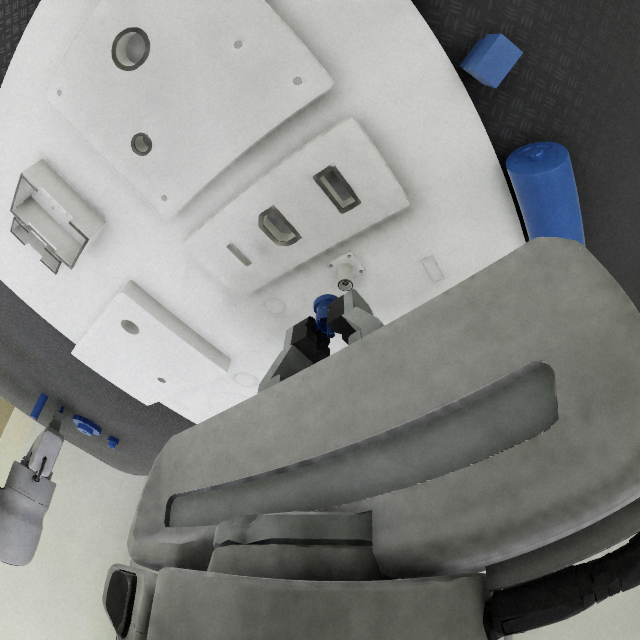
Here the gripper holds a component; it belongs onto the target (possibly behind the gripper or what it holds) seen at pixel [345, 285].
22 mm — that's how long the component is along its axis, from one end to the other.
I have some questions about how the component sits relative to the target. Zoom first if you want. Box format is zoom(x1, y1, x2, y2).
zoom(270, 270, 370, 370)
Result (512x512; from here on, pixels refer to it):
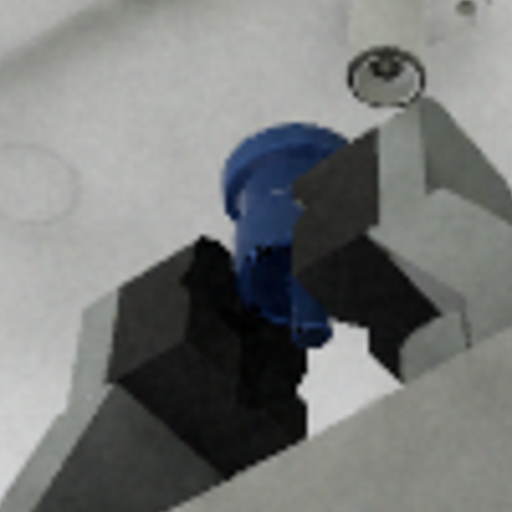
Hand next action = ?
Tilt the component's tail end 9° to the left, pivoting on its leading end. Move the component 9.0 mm to the right and 4.1 mm nearer to the camera. Then guide it straight on.
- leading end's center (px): (291, 173)
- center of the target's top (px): (386, 81)
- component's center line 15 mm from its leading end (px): (306, 281)
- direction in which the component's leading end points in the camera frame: [-0.07, -0.72, 0.69]
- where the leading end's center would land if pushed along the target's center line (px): (298, 104)
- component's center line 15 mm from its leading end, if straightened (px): (281, 281)
